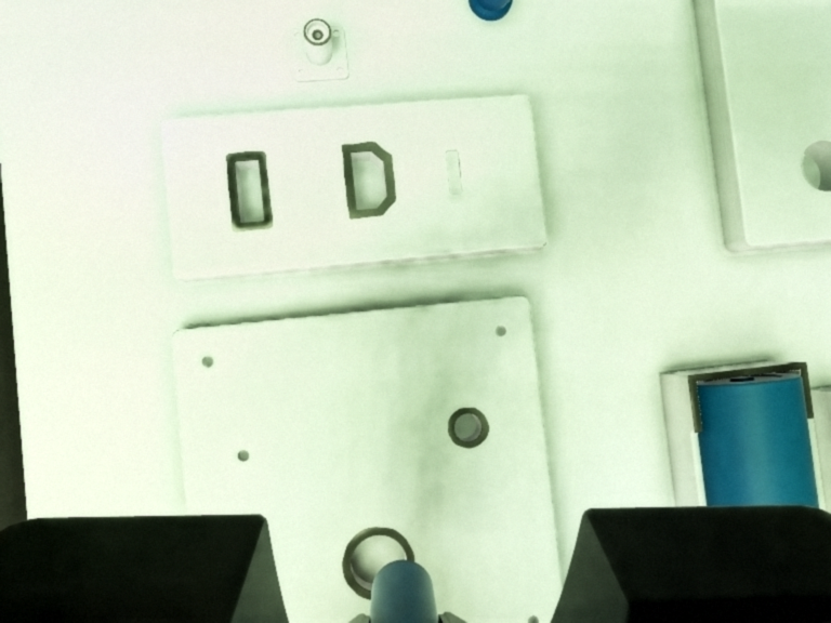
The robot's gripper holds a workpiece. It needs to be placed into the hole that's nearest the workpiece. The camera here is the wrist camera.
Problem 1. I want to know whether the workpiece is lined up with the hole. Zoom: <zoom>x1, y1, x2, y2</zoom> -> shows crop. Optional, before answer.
<zoom>310, 473, 460, 623</zoom>
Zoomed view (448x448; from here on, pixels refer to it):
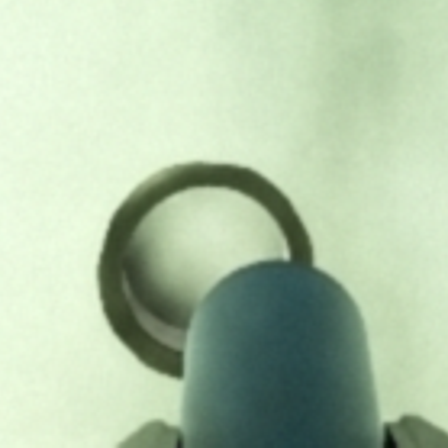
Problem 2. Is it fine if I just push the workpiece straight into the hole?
Not yet. Tilt the workpiece's tail end 4° to the right, pivoting on its leading end. Shift the workpiece 5.0 mm to the left and 0.9 mm away from the viewer. Then push it straight in.
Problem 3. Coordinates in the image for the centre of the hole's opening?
(207, 272)
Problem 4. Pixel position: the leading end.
(277, 350)
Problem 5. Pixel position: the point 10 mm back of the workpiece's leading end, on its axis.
(279, 394)
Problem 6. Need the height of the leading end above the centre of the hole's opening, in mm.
29.0
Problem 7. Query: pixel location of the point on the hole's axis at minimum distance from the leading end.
(223, 374)
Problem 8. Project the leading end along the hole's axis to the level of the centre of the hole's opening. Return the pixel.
(253, 251)
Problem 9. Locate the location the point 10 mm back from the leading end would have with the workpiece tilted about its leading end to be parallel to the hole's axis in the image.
(287, 391)
